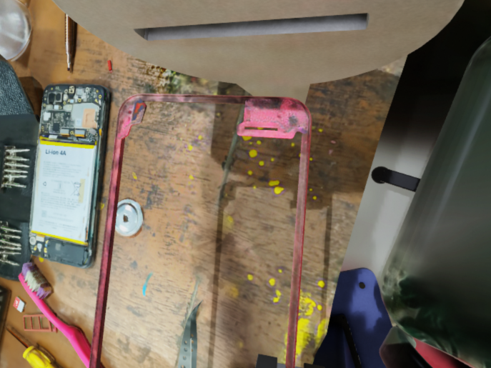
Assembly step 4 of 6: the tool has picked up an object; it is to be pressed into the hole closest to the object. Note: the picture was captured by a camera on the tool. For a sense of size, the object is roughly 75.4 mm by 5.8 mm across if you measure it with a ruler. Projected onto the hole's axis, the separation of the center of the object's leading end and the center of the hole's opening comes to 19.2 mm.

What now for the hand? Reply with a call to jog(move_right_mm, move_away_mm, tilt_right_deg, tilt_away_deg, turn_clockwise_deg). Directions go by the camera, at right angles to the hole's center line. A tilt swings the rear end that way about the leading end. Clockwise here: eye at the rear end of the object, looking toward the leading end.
jog(6.9, -15.7, -1, 4, -8)
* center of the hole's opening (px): (238, 29)
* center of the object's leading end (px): (211, 96)
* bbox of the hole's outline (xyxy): [131, 12, 371, 40]
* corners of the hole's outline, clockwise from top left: (131, 29), (371, 12), (367, 29), (146, 40)
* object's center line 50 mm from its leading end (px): (199, 227)
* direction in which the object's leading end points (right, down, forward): [0.09, -0.99, 0.06]
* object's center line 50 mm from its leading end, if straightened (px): (197, 226)
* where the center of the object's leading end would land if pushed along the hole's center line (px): (217, 46)
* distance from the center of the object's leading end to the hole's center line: 17 mm
